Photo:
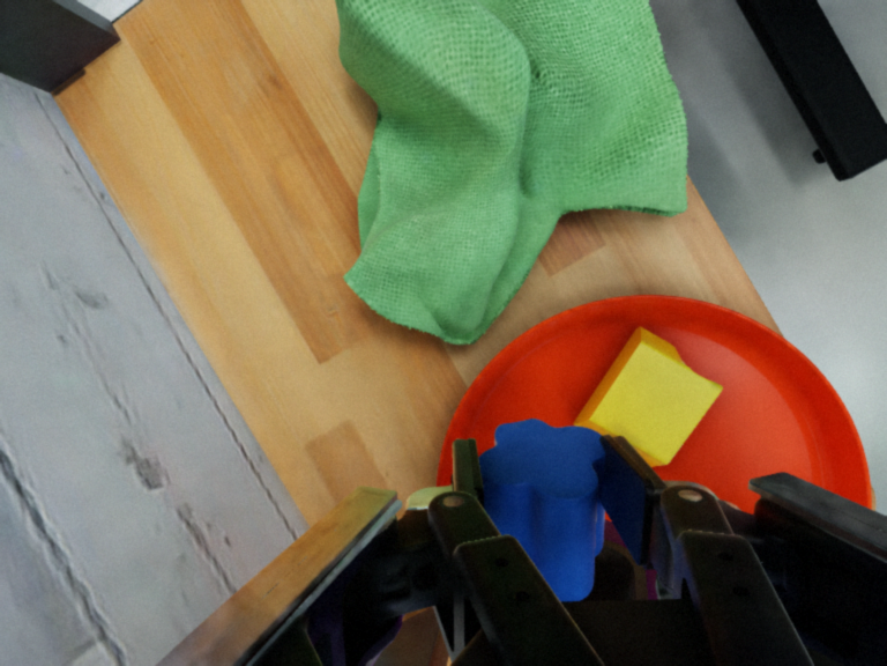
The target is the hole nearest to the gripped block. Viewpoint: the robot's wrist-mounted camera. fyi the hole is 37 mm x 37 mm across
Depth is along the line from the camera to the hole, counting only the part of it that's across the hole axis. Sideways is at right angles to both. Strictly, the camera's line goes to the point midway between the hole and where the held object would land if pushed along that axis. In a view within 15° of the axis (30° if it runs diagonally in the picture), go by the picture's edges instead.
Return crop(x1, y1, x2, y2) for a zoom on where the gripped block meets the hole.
crop(320, 296, 690, 666)
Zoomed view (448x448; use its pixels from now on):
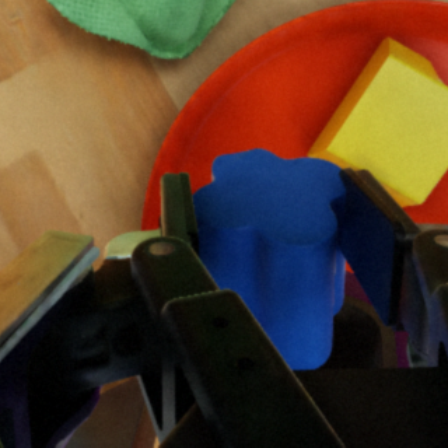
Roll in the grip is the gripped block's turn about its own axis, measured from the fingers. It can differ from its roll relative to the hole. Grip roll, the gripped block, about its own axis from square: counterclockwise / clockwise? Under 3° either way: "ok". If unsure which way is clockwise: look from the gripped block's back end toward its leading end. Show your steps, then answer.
Across its leading end, its midline runs from (209, 292) to (337, 327)
Square in the fingers, that would run from (205, 313) to (336, 304)
So it's rolled about 26° clockwise
So: Clockwise
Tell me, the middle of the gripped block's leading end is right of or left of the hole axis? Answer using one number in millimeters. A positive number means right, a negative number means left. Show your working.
Leading end at (270, 309), hole at (313, 333)
Gap along the axis ≈ 5.8 mm
Pushed straight in, it lands at (266, 326)
Its miss has a component of 47.2 px left
Scale that way ≈ 3.81 px/mm
Offset = 47.2 / 3.81 = 12.4 mm
So: -12.4
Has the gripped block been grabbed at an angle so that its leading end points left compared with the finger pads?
No
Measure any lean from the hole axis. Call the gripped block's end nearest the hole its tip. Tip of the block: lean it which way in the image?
Left
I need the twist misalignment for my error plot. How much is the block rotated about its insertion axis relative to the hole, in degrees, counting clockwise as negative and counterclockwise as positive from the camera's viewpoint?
-8°
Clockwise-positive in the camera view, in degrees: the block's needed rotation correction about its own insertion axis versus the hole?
-8°
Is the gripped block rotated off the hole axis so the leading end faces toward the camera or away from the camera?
Away
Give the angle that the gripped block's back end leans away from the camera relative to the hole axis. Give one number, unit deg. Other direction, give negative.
-12
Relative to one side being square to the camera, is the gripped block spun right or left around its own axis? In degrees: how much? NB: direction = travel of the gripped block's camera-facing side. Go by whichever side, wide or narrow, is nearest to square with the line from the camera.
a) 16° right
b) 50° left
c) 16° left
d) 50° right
c
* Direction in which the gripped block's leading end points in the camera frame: [0.08, 0.91, 0.41]
